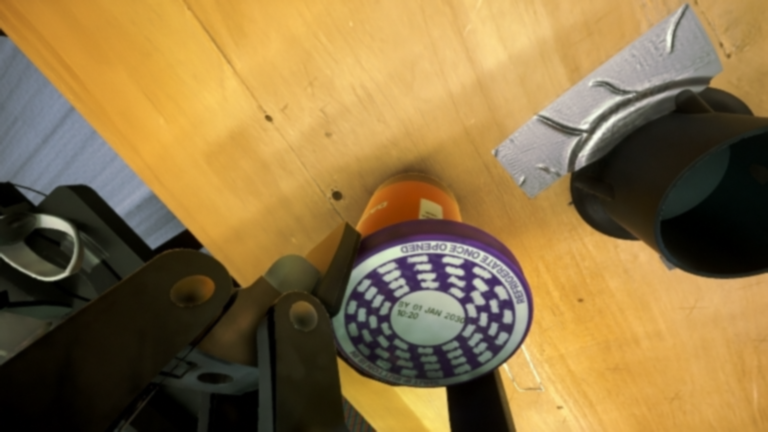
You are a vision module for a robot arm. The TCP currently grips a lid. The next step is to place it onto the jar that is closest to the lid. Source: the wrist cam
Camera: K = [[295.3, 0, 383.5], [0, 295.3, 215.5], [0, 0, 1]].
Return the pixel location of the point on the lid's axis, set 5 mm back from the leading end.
(426, 314)

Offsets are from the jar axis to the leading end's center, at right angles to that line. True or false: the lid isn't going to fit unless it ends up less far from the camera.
False

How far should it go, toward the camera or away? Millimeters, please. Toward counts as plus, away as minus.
-30 mm

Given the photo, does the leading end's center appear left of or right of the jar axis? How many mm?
Right, 10 mm

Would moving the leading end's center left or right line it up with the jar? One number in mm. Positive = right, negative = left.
-10

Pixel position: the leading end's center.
(425, 304)

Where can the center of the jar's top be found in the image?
(395, 340)

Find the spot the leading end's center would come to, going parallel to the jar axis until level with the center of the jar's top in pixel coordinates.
(426, 287)

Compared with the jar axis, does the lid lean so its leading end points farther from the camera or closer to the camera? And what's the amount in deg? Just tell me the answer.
0°

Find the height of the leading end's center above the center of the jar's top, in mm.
9 mm
